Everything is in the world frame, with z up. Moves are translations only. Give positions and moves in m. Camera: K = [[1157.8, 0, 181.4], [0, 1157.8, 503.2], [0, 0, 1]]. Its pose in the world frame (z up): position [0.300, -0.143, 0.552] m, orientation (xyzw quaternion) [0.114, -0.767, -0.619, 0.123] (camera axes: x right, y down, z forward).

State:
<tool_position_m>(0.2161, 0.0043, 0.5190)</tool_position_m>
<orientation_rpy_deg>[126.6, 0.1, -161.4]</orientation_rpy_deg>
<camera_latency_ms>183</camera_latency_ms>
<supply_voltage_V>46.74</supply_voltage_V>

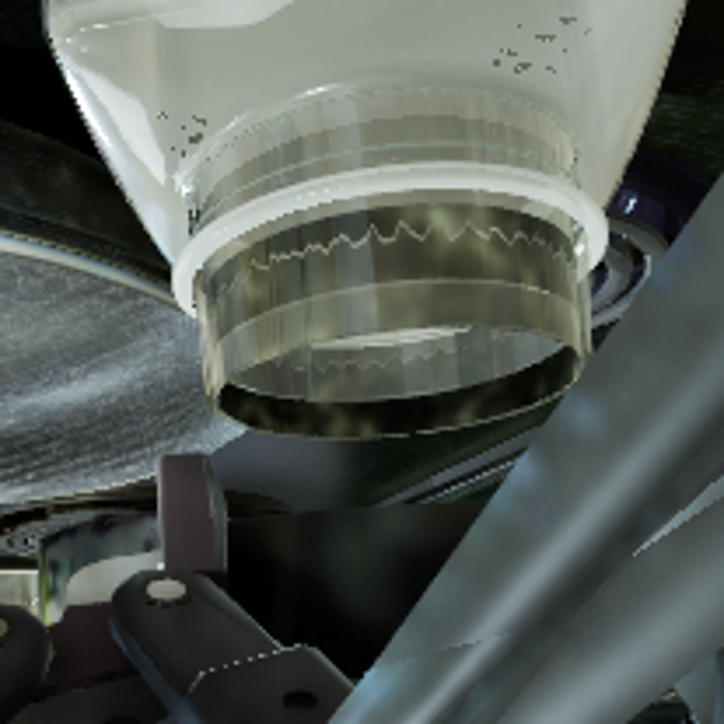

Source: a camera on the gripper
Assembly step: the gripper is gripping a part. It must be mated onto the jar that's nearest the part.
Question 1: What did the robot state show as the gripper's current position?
(0.2161, 0.0043, 0.5190)

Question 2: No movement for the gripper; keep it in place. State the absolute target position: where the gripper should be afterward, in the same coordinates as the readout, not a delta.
(0.2161, 0.0043, 0.5190)
